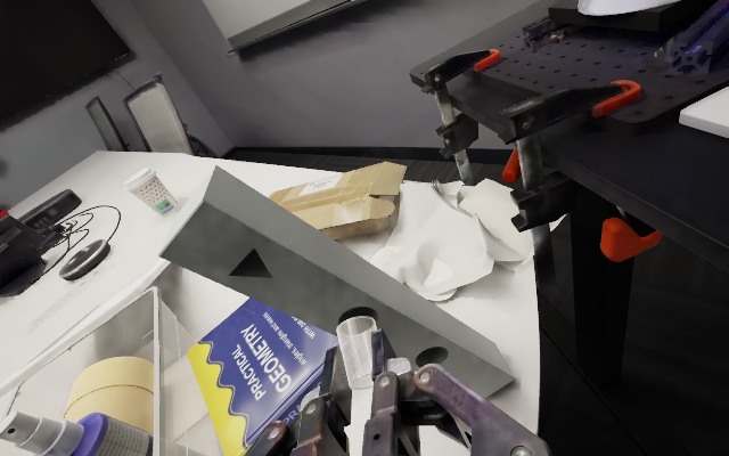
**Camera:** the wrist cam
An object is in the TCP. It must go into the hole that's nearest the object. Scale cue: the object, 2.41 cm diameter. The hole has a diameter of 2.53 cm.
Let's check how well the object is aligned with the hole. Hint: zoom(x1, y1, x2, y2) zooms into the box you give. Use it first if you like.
zoom(290, 290, 430, 430)
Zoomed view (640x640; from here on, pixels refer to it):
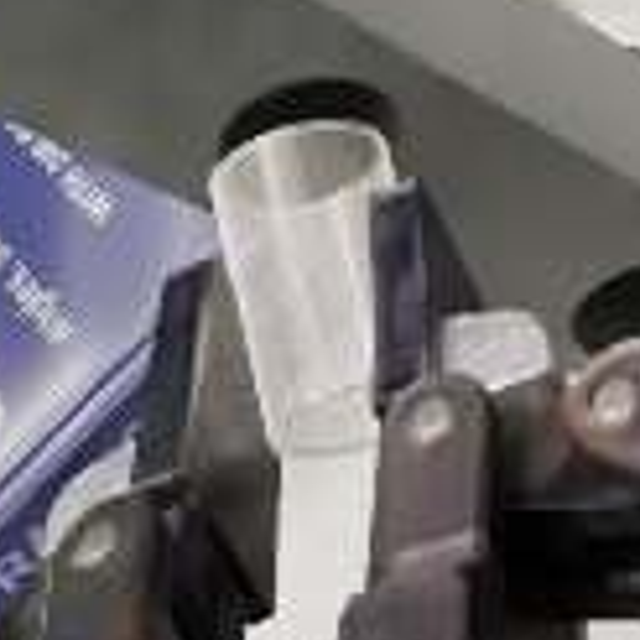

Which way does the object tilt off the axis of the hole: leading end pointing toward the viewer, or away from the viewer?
Toward

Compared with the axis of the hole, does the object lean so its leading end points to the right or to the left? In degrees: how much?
1 degree left

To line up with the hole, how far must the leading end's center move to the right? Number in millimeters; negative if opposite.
2.2

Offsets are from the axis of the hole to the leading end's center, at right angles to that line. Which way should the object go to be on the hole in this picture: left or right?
right

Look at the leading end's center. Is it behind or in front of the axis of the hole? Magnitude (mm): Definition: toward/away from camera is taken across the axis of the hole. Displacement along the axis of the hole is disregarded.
0.1 mm behind

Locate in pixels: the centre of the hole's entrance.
[310, 142]

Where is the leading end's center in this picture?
[299, 167]

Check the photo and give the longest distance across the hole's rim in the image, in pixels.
187

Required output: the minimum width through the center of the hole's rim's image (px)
121

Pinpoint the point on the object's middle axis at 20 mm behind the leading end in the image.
[332, 311]

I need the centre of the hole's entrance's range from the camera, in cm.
21.9 cm

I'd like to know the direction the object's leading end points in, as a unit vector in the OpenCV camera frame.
[-0.23, -0.72, 0.66]

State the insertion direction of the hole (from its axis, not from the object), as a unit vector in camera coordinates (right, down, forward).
[-0.19, -0.57, 0.80]

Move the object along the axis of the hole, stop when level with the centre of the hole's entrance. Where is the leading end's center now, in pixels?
[295, 147]

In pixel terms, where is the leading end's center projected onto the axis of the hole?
[315, 163]
